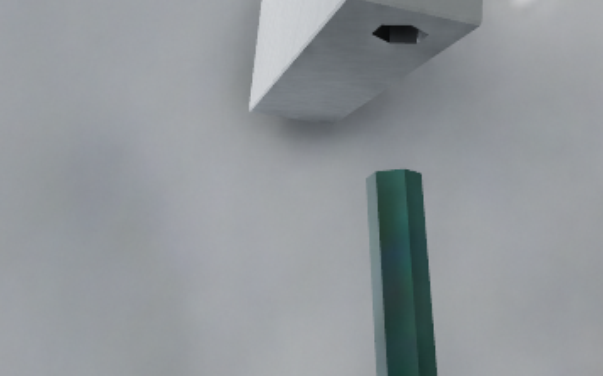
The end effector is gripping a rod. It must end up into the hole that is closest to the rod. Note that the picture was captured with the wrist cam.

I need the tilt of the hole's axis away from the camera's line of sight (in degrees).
69°

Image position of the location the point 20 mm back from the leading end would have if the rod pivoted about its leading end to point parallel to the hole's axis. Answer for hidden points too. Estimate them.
[384, 321]

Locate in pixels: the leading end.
[393, 175]

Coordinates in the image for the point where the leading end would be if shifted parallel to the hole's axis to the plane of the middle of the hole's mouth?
[402, 35]

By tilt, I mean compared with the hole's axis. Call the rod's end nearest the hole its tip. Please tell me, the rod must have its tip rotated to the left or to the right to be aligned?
To the right.

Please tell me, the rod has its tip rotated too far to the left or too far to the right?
Too far to the left.

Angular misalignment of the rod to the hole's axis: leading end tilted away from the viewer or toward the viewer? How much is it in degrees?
away, 4°
